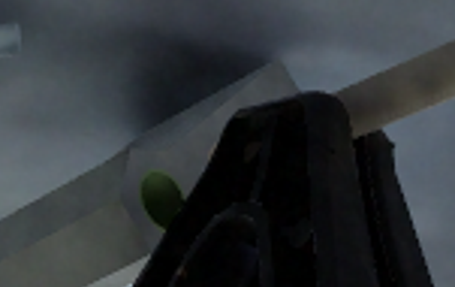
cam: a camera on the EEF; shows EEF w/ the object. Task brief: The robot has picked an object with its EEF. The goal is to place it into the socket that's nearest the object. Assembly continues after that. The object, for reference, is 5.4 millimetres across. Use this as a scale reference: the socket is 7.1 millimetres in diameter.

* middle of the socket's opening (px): (163,200)
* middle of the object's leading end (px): (222,166)
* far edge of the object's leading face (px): (235,160)
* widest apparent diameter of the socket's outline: 60 px
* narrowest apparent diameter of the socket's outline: 39 px
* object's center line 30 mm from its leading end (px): (443,72)
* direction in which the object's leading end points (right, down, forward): [-0.77, 0.41, 0.49]

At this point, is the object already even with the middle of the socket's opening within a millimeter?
no
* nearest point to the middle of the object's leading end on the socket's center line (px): (239,161)
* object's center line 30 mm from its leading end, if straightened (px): (435,57)
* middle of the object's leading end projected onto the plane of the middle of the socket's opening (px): (146,206)

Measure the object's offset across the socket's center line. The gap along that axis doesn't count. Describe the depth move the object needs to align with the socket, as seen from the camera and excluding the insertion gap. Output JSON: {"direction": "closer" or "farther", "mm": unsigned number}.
{"direction": "farther", "mm": 3.2}

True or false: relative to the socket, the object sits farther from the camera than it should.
False

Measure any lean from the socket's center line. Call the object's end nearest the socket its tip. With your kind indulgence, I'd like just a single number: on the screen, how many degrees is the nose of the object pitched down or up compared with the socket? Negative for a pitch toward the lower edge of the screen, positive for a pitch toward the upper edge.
+3°

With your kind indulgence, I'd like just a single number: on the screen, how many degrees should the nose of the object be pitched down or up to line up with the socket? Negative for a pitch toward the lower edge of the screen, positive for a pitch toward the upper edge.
-3°
